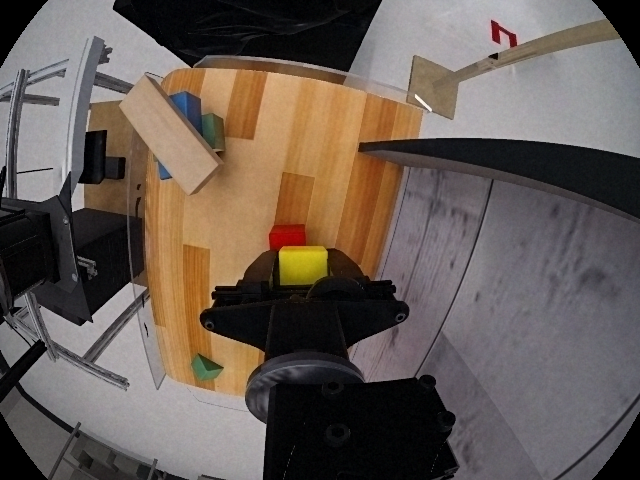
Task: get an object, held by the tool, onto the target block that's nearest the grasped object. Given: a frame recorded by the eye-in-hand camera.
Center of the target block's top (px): [287, 250]
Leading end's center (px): [302, 266]
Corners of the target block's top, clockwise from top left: [268, 233], [305, 232], [306, 266], [271, 267]
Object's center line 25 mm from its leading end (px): [303, 273]
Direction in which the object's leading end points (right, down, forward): [-0.08, -0.07, 0.99]
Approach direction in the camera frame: [-0.08, -0.31, 0.95]
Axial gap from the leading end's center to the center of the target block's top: 25.9 mm
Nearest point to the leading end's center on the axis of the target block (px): [286, 262]
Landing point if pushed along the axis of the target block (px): [302, 253]
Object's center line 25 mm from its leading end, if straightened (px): [303, 282]

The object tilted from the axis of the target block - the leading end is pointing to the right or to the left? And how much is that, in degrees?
Right, 0.7°

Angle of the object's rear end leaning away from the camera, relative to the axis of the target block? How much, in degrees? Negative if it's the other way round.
-14.0

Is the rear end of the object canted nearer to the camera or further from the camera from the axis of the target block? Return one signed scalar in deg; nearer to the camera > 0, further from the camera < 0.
14.0

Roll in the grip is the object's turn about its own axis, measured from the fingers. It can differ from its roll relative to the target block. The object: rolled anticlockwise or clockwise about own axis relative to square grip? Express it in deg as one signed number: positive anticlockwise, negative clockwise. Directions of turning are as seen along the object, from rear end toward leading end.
-1.7

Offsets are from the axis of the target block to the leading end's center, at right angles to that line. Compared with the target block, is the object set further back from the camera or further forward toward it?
Further back
